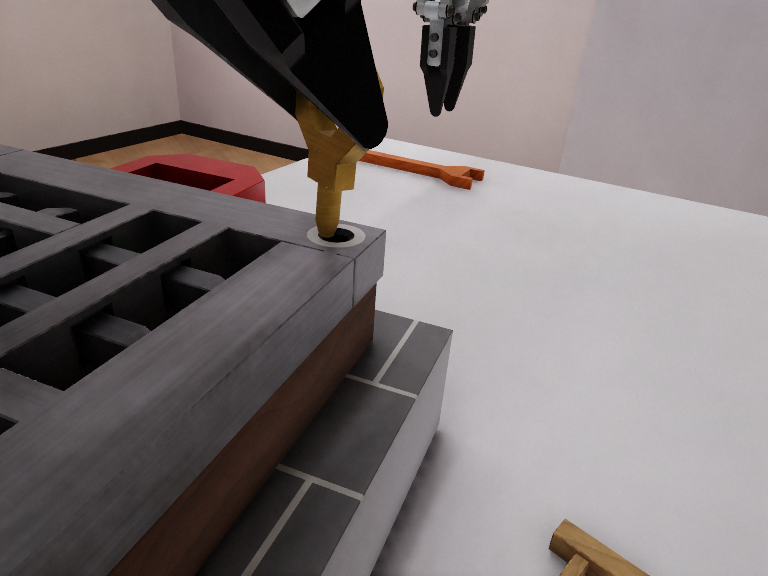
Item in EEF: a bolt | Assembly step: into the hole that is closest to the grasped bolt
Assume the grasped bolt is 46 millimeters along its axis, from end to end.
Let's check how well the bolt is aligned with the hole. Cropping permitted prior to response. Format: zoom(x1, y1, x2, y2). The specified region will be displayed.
zoom(230, 120, 400, 290)
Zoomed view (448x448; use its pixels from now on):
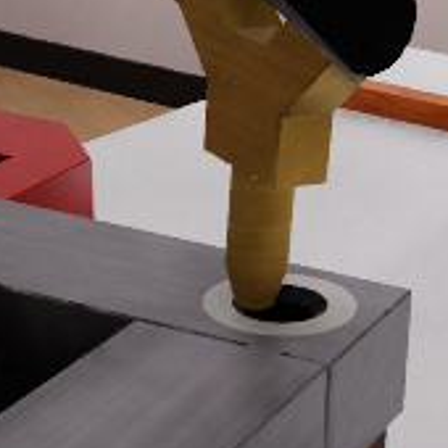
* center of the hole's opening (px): (280, 303)
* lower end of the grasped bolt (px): (253, 303)
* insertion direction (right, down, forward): [-0.07, 0.87, 0.48]
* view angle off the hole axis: 66°
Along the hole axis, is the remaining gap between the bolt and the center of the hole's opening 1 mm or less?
yes
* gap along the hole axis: 1 mm
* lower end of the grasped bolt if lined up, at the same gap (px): (280, 296)
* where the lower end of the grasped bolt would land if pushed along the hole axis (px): (253, 311)
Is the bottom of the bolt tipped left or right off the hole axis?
left
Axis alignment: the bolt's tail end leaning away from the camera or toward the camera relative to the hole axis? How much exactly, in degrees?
away, 2°
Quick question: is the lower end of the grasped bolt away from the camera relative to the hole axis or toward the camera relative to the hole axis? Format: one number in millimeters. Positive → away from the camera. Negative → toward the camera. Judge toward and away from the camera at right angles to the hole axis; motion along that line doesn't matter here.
-2
